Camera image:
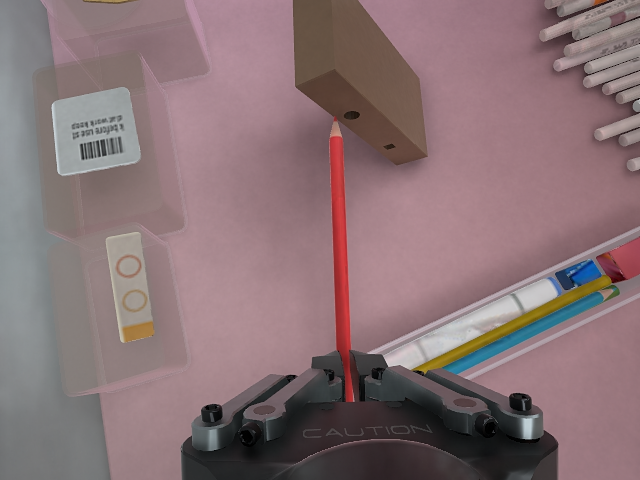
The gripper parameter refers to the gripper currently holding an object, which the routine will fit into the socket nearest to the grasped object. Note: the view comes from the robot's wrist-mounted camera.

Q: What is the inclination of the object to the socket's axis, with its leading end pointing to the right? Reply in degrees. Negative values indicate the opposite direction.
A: 1
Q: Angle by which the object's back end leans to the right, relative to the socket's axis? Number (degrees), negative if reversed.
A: -1
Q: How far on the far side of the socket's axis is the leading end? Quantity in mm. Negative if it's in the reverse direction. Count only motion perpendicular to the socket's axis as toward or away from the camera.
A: -3.7
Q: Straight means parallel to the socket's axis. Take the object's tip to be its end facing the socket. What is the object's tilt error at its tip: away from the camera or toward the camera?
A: The tip is off by 4° toward the camera.
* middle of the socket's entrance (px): (351, 115)
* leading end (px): (335, 116)
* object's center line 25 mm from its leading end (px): (336, 159)
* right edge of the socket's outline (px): (360, 114)
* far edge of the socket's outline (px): (351, 119)
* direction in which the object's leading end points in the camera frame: [-0.03, -0.98, 0.19]
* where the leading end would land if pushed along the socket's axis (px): (335, 113)
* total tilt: 4 deg
